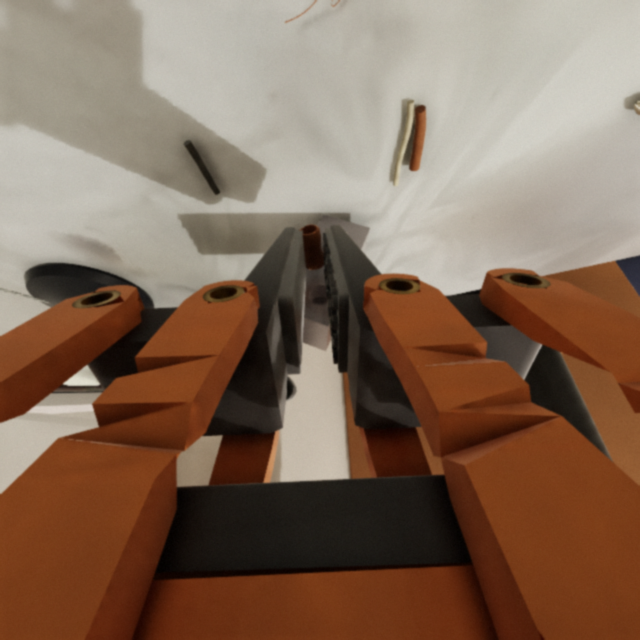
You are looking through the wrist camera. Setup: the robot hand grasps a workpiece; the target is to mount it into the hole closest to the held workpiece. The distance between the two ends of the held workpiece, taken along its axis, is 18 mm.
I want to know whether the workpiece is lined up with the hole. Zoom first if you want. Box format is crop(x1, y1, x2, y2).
crop(260, 200, 370, 310)
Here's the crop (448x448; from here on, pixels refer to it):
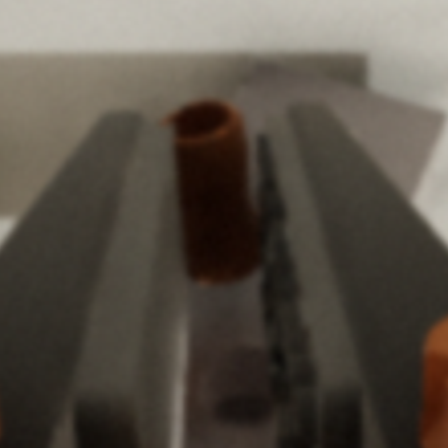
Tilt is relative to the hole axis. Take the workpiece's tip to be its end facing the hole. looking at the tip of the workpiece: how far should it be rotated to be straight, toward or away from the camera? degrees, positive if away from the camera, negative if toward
+13°
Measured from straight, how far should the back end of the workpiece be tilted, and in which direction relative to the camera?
13°, toward the camera
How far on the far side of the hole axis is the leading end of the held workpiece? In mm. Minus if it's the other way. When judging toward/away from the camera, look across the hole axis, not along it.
+9.1
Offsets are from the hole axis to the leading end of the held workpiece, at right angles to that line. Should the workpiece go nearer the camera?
Yes
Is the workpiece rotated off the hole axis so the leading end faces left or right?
Right
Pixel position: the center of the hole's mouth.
x=246, y=385
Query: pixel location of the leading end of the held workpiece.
x=227, y=266
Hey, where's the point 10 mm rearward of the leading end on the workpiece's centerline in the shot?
x=212, y=187
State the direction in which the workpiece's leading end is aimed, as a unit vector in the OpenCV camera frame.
[0.14, 0.63, 0.76]
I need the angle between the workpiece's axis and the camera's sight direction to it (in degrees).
52°
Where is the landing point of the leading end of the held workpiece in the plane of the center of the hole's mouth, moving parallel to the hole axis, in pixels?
x=227, y=318
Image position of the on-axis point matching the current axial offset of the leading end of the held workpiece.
x=247, y=336
